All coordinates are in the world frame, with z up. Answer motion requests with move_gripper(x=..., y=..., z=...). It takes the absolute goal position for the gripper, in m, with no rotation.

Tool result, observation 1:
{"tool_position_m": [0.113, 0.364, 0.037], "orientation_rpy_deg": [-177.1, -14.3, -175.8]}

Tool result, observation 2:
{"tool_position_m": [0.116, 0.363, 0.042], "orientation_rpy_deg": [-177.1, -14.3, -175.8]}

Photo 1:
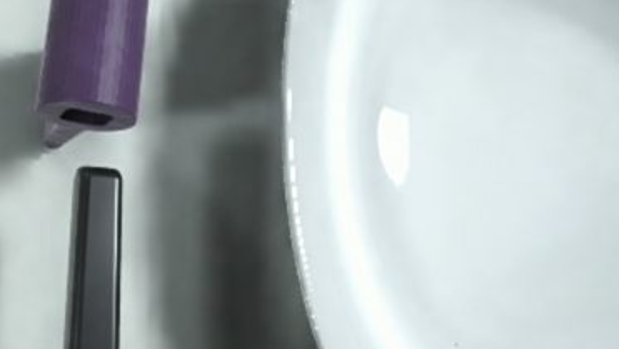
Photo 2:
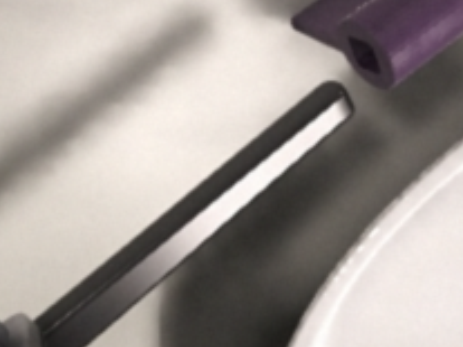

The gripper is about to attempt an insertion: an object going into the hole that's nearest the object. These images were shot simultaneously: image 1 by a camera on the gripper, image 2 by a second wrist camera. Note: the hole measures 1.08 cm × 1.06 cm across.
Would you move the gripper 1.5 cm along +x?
move_gripper(x=0.131, y=0.363, z=0.042)
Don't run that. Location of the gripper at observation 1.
[0.113, 0.364, 0.037]
